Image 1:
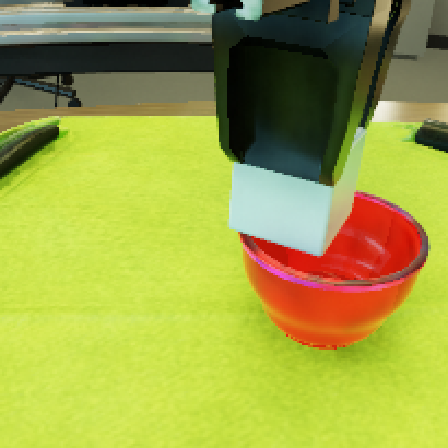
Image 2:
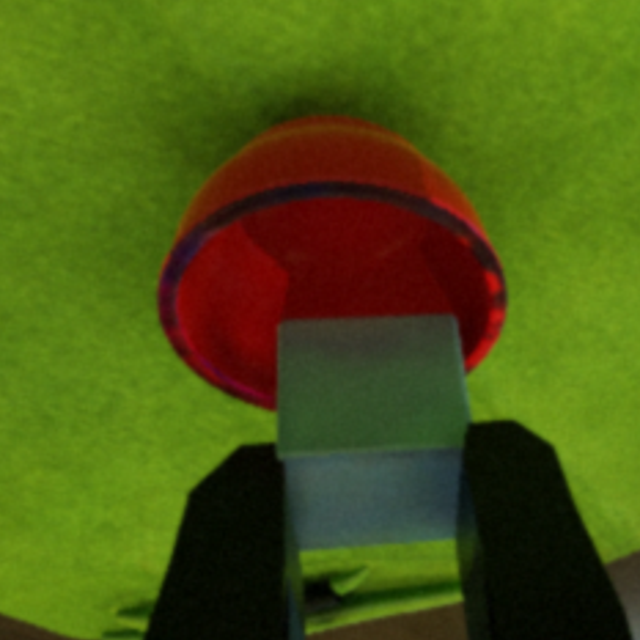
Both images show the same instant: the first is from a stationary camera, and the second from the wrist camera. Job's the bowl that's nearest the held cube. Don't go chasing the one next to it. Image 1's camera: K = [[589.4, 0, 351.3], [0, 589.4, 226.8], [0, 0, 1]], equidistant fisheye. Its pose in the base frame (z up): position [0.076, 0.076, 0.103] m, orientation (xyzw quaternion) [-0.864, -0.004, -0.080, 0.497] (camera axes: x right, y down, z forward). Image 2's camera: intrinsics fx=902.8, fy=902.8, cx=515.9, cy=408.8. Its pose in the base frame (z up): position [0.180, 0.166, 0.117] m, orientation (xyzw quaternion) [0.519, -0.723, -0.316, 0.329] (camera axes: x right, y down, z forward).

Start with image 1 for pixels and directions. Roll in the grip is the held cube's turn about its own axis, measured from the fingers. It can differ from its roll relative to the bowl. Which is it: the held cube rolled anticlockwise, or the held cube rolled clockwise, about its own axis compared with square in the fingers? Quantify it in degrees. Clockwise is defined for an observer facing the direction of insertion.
Clockwise, 1°

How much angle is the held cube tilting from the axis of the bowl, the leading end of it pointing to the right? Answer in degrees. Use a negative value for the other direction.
-2

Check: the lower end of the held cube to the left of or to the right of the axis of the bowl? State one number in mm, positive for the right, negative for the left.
-10.5

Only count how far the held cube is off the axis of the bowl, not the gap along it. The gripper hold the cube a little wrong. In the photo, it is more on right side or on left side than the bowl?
Left side

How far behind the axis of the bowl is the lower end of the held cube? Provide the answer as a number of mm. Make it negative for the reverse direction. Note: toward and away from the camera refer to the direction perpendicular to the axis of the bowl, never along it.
-1.1

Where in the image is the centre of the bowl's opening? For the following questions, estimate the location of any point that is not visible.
(335, 228)

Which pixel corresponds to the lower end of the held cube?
(292, 221)

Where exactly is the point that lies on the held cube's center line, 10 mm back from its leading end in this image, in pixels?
(297, 184)

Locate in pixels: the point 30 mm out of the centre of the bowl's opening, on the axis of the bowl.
(352, 112)

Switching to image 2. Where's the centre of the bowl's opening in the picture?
(339, 319)

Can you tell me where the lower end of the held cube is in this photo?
(370, 368)

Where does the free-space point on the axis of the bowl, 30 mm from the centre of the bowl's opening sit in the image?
(348, 504)

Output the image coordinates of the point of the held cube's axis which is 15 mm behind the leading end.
(375, 450)

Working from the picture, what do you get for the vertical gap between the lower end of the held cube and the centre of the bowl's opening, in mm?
1.0 mm

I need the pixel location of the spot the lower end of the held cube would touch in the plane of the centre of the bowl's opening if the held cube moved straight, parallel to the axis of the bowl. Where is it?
(370, 363)

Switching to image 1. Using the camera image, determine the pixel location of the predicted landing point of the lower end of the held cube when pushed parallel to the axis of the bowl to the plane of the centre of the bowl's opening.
(292, 224)

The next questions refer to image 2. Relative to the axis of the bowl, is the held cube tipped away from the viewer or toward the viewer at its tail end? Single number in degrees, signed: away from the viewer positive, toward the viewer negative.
-2
